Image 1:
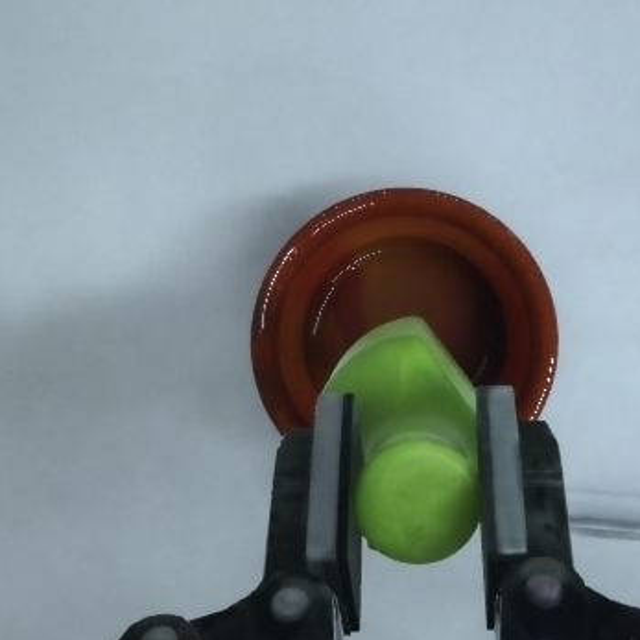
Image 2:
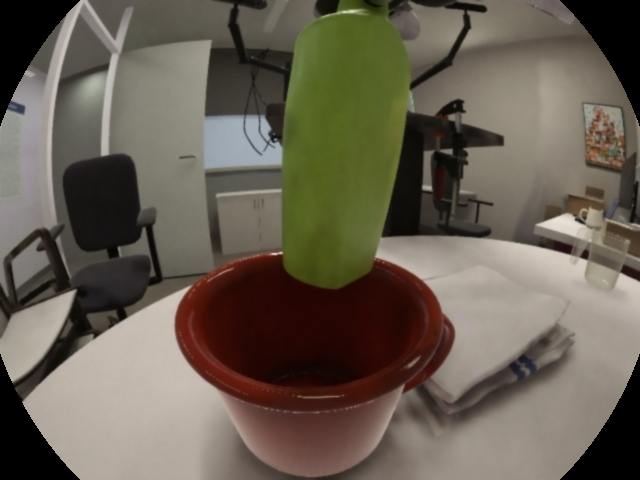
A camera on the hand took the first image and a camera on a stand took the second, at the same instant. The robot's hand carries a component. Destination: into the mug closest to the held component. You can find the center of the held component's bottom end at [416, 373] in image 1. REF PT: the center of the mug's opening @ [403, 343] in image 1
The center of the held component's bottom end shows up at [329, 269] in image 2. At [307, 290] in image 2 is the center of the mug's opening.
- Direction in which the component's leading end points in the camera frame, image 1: [0.04, -0.18, 0.98]
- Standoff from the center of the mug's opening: 6 mm
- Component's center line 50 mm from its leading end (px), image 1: [416, 410]
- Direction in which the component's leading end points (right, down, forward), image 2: [-0.13, 0.96, 0.27]
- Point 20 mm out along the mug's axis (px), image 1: [403, 344]
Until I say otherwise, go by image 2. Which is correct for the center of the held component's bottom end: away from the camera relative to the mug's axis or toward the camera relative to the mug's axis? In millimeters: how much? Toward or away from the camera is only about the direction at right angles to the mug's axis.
Away, 6 mm
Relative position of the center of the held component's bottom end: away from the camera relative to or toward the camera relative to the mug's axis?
Away
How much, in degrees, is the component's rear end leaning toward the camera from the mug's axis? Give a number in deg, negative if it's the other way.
-1
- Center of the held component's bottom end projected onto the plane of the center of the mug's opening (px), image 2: [328, 283]
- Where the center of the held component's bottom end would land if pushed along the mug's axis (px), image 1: [416, 372]
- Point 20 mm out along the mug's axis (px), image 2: [307, 234]
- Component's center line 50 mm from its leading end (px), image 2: [349, 125]
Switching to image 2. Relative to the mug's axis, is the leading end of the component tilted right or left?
Left
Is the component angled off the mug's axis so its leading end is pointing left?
Yes
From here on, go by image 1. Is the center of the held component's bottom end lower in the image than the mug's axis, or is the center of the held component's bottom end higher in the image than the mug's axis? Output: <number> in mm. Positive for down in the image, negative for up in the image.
+9
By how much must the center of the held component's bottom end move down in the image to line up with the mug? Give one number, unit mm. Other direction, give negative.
-9
